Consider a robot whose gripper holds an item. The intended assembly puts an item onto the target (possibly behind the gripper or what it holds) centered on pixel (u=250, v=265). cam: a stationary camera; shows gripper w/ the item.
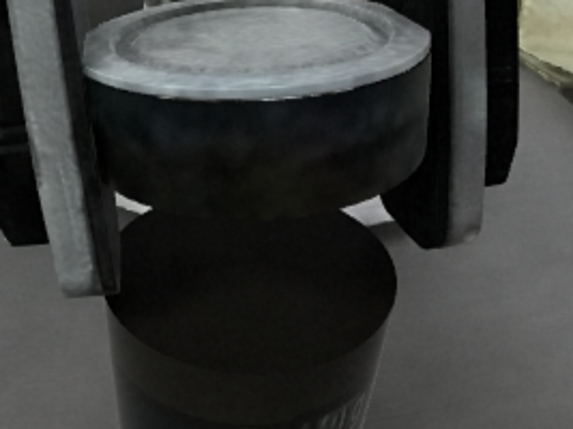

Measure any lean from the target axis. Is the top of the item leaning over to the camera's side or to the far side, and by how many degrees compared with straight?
To the far side, 3 degrees.
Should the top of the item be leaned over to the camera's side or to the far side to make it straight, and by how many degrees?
To the camera's side, 3 degrees.
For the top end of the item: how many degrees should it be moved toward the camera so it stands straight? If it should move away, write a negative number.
+3°
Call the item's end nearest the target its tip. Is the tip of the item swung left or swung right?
It's swung right.
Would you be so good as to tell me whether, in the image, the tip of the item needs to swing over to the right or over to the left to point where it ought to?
It needs to swing 4° over to the left.
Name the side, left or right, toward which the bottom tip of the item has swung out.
right
